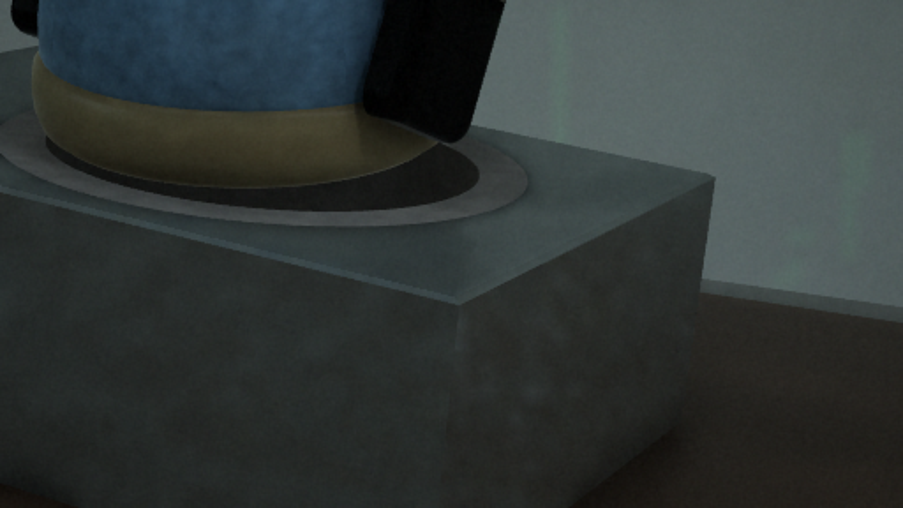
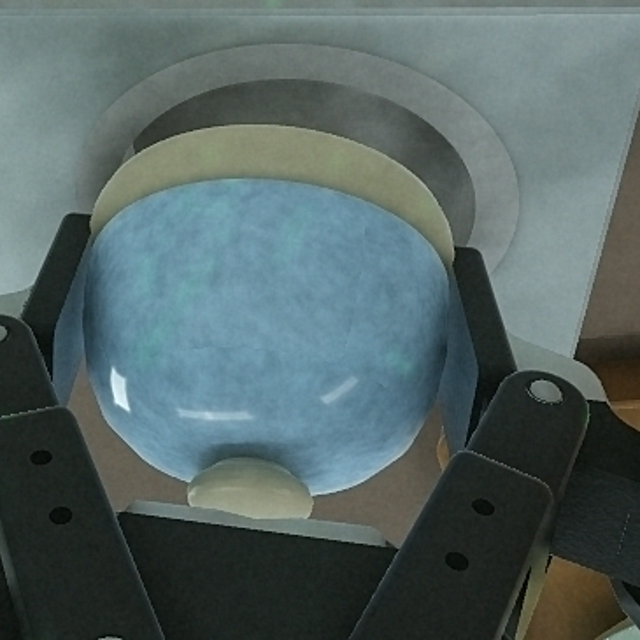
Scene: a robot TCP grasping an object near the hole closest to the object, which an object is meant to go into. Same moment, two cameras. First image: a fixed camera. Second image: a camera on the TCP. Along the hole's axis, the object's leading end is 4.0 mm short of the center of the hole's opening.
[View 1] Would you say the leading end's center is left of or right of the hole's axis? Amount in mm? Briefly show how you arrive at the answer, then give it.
Leading end at (247, 123), hole at (264, 153)
Gap along the axis ≈ 4.0 mm
Pushed straight in, it lands at (245, 148)
Its miss has a component of 19.4 px left
Scale that way ≈ 6.51 px/mm
Offset = 19.4 / 6.51 = 3.0 mm
Answer: left, 3.0 mm

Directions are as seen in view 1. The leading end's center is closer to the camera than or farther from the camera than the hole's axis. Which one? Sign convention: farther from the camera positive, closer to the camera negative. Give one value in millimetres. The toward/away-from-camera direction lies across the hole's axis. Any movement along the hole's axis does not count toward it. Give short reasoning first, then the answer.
View 1: leading end at (247, 123), hole at (264, 153)
View 2: leading end at (270, 228), hole at (292, 214)
Let g be the gap along the axis, d the offset away from view 1's camera, and s the offset to the right in view 1
s ≈ -3.0 mm
In view 1 it looks 4.4 mm out along the axis: 0.97 g + 0.23 d = 4.4
In view 2 it looks 2.8 mm out along the axis: 0.75 g - 0.55 d - 0.37 s = 2.8
Solving: g = 4.0 mm, d = 2.4 mm
Answer: 2.4

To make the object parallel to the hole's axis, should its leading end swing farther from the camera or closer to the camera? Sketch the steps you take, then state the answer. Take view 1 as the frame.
Leading end at (247, 123)
10 mm back along its center line: (247, 60)
If it were straight, that would be at (252, 59)
The difference has a component of 1.2 px closer to the camera
At about 1.25 px/mm, that's 1.2 / 1.25 = 1.0 mm
Its back end leans asin(1.0 / 10) = 6° that way, so its leading end points farther from the camera
Answer: closer

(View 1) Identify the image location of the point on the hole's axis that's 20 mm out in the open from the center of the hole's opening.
(275, 24)

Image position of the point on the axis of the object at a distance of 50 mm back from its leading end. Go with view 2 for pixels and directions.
(249, 505)

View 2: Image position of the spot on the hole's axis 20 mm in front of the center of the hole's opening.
(288, 302)

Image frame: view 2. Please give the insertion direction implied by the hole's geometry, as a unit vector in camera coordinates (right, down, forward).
[0.10, -0.66, 0.75]

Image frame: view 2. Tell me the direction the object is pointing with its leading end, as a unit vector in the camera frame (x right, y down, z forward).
[0.10, -0.74, 0.66]

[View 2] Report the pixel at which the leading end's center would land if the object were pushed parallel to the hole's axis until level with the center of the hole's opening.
(271, 211)

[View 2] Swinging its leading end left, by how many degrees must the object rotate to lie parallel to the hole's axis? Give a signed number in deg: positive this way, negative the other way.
1

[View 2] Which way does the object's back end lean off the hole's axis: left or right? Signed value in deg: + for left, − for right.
1
